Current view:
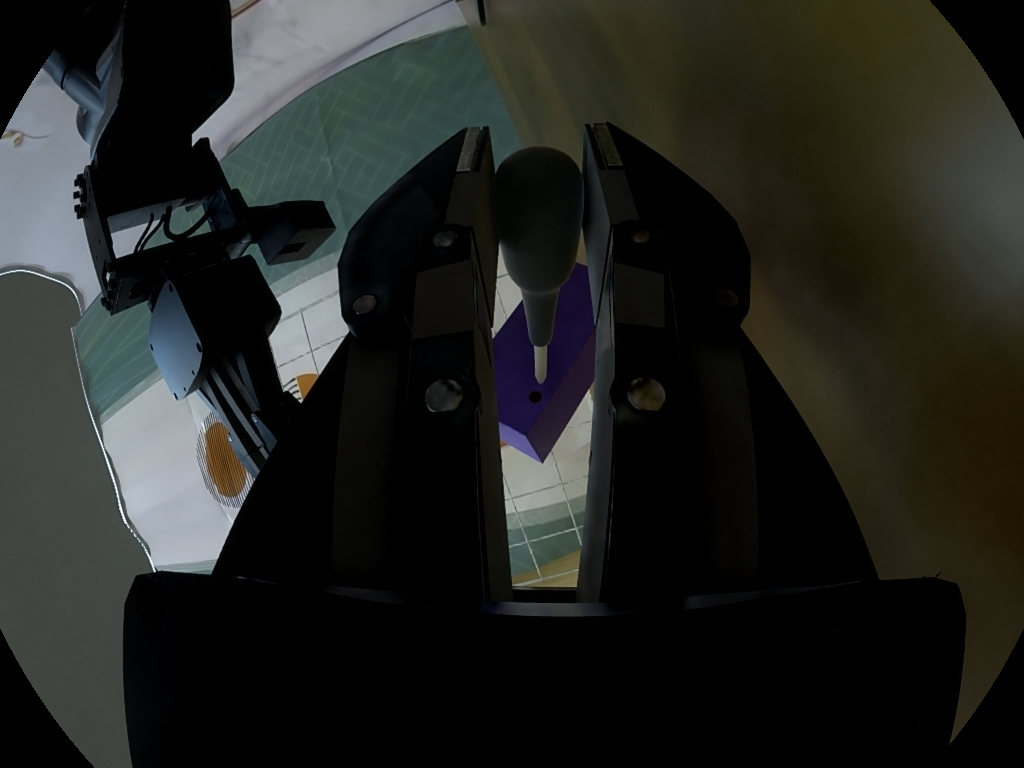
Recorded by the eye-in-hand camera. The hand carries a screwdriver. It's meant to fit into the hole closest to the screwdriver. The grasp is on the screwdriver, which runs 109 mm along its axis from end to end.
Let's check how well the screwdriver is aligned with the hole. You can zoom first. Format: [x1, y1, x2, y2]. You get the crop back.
[470, 340, 570, 440]
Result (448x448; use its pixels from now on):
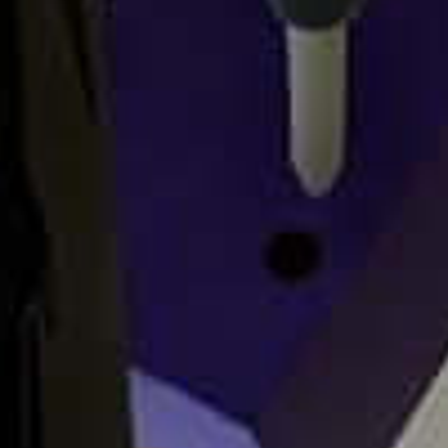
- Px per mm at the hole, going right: 10.3
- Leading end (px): (317, 184)
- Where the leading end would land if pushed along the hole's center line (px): (320, 192)
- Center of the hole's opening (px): (292, 254)
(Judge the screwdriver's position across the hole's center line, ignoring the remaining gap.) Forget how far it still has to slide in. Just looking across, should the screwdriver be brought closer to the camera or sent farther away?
closer
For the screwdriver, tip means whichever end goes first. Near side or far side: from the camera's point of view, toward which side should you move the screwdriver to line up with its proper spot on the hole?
Near side
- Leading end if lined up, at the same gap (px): (289, 247)
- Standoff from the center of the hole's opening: 1.7 mm
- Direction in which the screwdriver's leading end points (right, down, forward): [0.07, 0.44, 0.90]
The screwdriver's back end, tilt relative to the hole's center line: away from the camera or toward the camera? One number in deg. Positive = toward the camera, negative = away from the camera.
5
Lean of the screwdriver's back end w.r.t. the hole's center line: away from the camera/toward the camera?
Toward
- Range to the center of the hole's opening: 17.1 cm
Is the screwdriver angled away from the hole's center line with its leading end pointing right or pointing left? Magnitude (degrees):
Left, 9°
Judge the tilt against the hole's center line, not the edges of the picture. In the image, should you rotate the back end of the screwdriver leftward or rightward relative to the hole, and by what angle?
Leftward, 9°
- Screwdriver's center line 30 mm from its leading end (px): (316, 24)
